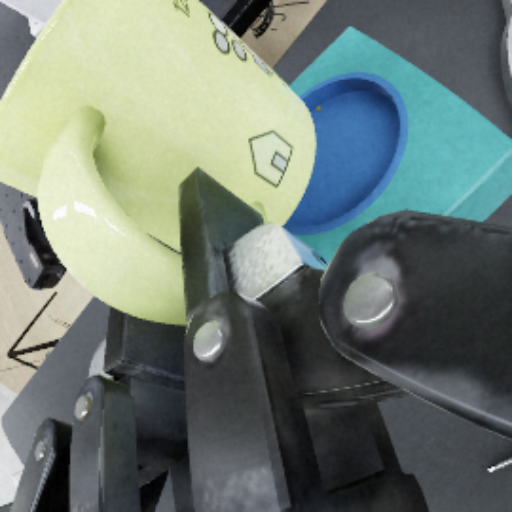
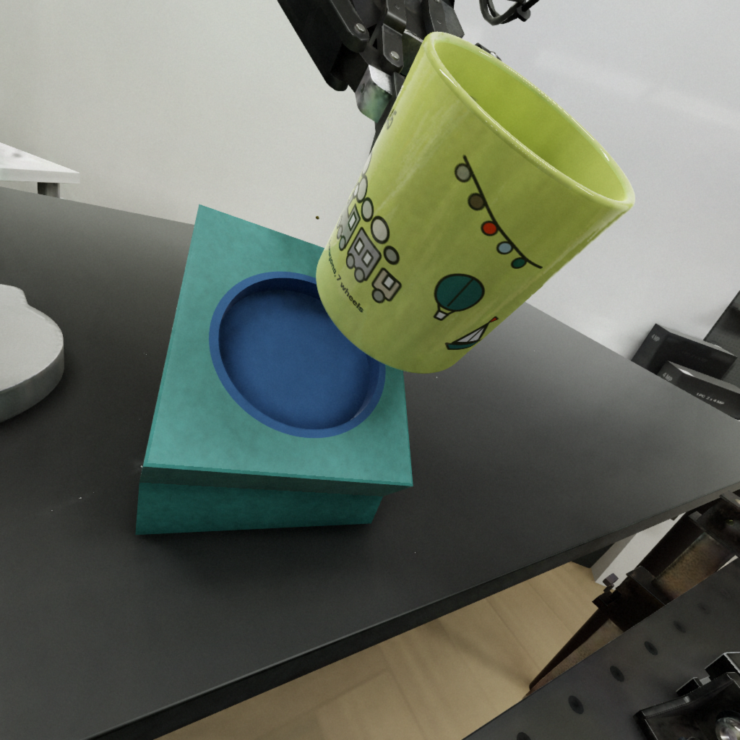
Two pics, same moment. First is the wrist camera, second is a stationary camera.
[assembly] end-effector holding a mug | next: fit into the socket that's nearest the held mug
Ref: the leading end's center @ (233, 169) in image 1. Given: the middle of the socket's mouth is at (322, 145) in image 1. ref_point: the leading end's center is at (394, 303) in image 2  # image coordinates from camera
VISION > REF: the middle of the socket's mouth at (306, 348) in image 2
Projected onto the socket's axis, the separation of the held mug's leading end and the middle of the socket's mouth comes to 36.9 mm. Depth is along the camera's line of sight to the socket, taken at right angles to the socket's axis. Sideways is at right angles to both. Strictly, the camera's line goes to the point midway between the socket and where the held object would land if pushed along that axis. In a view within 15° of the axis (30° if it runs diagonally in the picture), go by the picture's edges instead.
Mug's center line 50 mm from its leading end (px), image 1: (142, 112)
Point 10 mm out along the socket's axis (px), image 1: (310, 135)
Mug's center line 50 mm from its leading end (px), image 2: (454, 224)
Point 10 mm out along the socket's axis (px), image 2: (313, 339)
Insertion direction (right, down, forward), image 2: [-0.48, 0.41, 0.77]
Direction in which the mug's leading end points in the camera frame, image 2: [-0.45, 0.53, 0.72]
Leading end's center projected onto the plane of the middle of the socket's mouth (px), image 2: (359, 338)
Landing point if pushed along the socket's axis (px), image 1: (285, 203)
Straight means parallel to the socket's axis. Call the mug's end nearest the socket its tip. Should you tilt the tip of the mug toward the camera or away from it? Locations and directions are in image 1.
toward
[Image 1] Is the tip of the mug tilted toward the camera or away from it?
away
